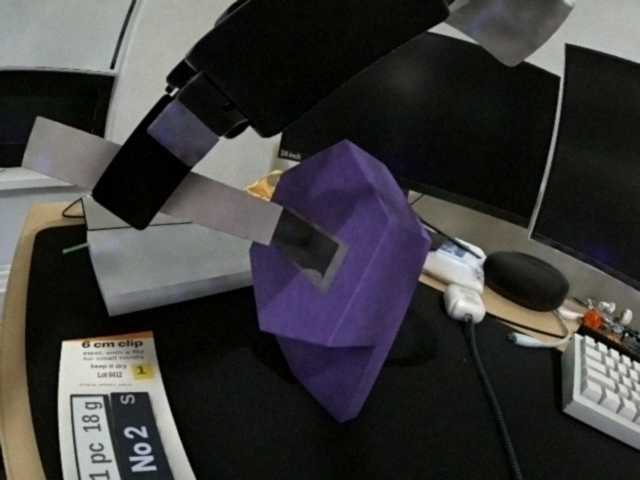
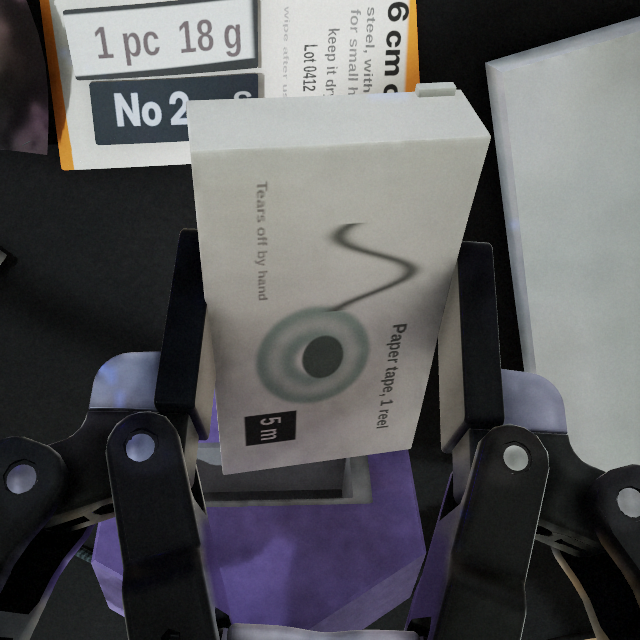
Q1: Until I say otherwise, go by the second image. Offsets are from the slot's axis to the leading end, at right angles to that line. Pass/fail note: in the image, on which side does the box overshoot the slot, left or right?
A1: Right

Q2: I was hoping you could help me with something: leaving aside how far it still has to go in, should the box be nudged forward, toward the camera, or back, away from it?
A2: back

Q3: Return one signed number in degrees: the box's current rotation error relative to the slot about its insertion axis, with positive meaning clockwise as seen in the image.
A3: -7.8

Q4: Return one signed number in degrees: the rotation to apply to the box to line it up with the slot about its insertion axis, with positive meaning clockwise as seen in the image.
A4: 7.8

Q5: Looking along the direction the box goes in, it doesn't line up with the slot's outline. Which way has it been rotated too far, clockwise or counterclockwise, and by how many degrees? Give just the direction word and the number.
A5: counterclockwise 7.8

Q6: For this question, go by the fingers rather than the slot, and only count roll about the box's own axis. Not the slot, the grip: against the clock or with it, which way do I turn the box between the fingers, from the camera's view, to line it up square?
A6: with
